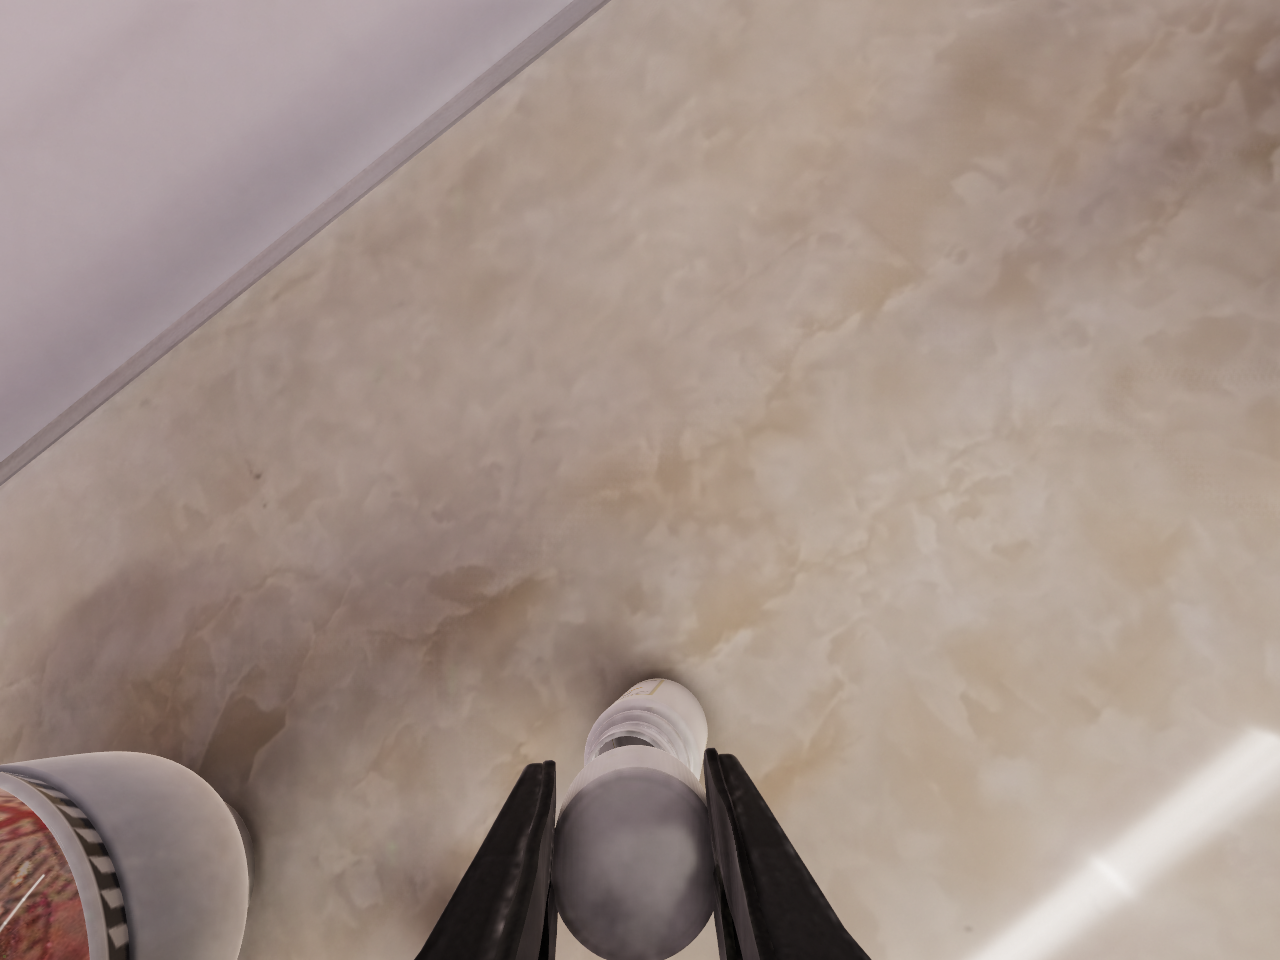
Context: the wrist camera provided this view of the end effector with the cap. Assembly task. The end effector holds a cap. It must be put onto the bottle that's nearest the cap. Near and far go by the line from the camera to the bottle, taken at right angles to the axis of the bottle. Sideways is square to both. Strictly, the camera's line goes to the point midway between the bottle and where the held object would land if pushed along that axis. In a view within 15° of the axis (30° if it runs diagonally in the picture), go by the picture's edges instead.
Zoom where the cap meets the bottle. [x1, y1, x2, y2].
[490, 570, 850, 930]
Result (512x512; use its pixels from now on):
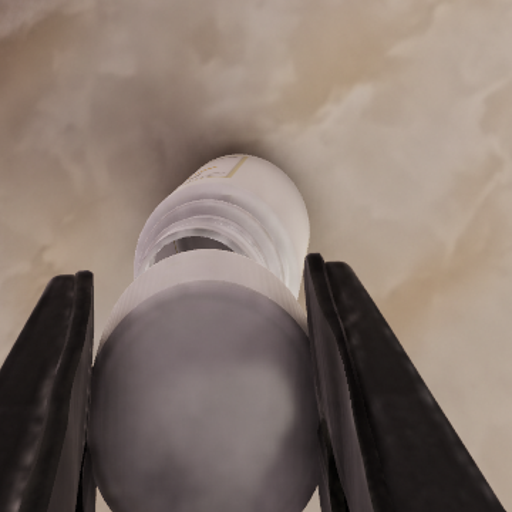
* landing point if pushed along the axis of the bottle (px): (245, 278)
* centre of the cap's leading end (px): (207, 368)
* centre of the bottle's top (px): (197, 302)
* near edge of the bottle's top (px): (229, 238)
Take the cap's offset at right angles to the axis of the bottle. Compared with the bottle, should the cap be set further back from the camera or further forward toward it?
Further back
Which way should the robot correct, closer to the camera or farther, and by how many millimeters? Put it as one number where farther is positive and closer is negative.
+8 mm
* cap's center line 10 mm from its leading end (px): (207, 406)
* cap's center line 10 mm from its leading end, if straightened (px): (191, 405)
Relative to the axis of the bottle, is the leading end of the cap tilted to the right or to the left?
left
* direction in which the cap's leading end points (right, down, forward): [-0.01, 0.21, 0.98]
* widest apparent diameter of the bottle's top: 151 px
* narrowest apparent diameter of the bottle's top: 132 px
